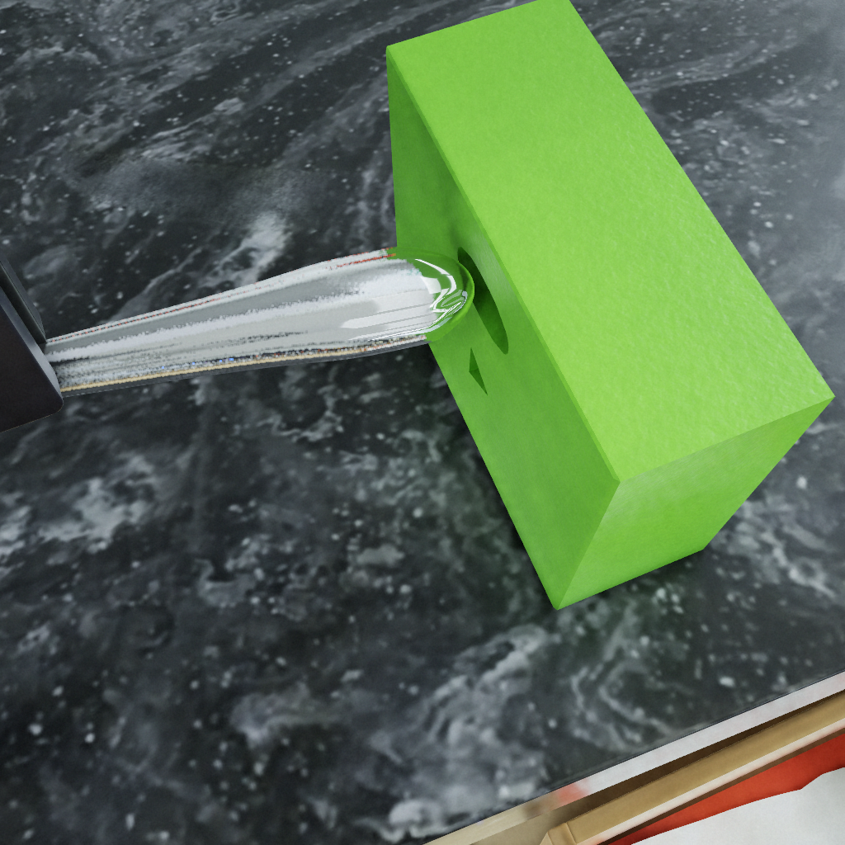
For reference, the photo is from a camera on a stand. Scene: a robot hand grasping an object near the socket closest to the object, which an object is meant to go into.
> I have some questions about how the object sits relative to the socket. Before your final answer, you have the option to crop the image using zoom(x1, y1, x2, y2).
zoom(150, 40, 610, 500)
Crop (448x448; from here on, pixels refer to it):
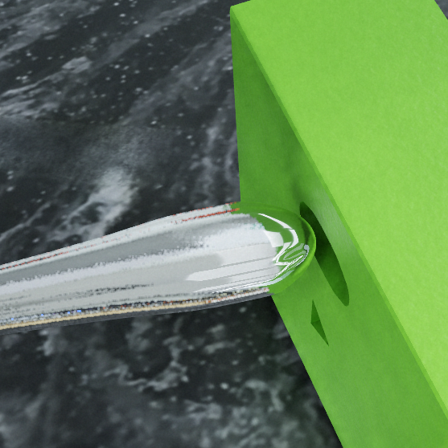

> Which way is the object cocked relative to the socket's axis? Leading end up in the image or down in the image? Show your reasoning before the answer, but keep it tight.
Leading end at x=312, y=235
50 mm back along its center line: x=67, y=291
If it were straight, that would be at x=73, y=319
The difference has a component of 27.2 px up in the image
At about 5.39 px/mm, that's 27.2 / 5.39 = 5.0 mm
Its rear end leans asin(5.0 / 50) = 6° that way, so its leading end points down in the image
So: down

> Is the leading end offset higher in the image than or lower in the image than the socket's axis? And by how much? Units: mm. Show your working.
Leading end at x=312, y=235, socket at x=323, y=253
Gap along the axis ≈ 0.5 mm
Pushed straight in, it lands at x=315, y=234
Its miss has a component of 20.5 px up in the image
Scale that way ≈ 5.04 px/mm
Offset = 20.5 / 5.04 = 4.1 mm
So: higher, 4.1 mm

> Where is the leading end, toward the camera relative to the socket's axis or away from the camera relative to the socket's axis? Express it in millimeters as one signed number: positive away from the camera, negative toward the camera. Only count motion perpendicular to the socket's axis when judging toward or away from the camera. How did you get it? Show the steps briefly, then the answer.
Leading end at x=312, y=235, socket at x=323, y=253
Gap along the axis ≈ 0.5 mm
Pushed straight in, it lands at x=315, y=234
Its miss has a component of 1.9 px away from the camera
Scale that way ≈ 1.28 px/mm
Offset = 1.9 / 1.28 = 1.5 mm
So: +1.5

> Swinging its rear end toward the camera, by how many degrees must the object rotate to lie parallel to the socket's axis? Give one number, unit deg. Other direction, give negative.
-9

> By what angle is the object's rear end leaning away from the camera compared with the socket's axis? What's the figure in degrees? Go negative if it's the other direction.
-9

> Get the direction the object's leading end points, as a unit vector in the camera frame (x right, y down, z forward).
[0.91, -0.25, 0.31]
